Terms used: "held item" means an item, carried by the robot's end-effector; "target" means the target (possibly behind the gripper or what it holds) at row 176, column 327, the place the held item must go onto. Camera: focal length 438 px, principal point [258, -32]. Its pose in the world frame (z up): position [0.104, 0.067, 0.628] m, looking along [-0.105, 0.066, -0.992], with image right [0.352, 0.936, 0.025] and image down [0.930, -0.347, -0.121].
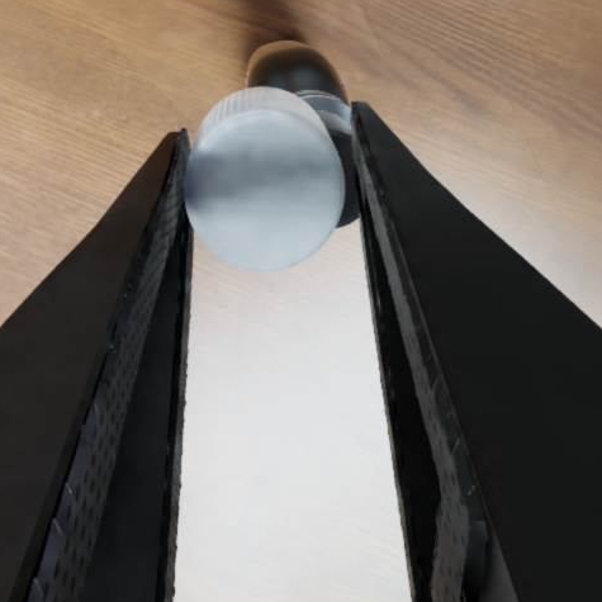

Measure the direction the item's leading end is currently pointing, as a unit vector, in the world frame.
[-0.07, 0.03, -1.00]
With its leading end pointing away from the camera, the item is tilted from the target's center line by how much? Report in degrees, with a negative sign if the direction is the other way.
-4
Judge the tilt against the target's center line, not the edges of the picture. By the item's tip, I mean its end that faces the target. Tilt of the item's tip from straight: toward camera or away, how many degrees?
Toward, 4°
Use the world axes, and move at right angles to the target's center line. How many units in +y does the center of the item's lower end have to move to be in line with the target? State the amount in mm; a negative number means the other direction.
+11.9
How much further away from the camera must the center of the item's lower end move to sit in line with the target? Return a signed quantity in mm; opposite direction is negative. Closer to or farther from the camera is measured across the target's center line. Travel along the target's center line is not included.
+9.8
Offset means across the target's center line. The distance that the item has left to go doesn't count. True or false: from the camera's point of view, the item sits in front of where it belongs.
True
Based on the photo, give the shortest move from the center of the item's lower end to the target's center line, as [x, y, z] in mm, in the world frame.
[10.2, 11.9, 0.0]
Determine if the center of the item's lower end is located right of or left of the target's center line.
Left
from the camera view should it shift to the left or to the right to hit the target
to the right
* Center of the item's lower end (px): [262, 156]
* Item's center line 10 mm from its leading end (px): [263, 176]
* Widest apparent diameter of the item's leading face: 141 px
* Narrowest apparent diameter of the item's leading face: 138 px
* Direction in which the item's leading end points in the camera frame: [-0.02, 0.04, 1.00]
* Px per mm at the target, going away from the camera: 4.7
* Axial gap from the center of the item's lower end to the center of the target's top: 3.2 mm
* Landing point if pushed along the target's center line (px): [261, 151]
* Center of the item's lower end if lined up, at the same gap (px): [330, 181]
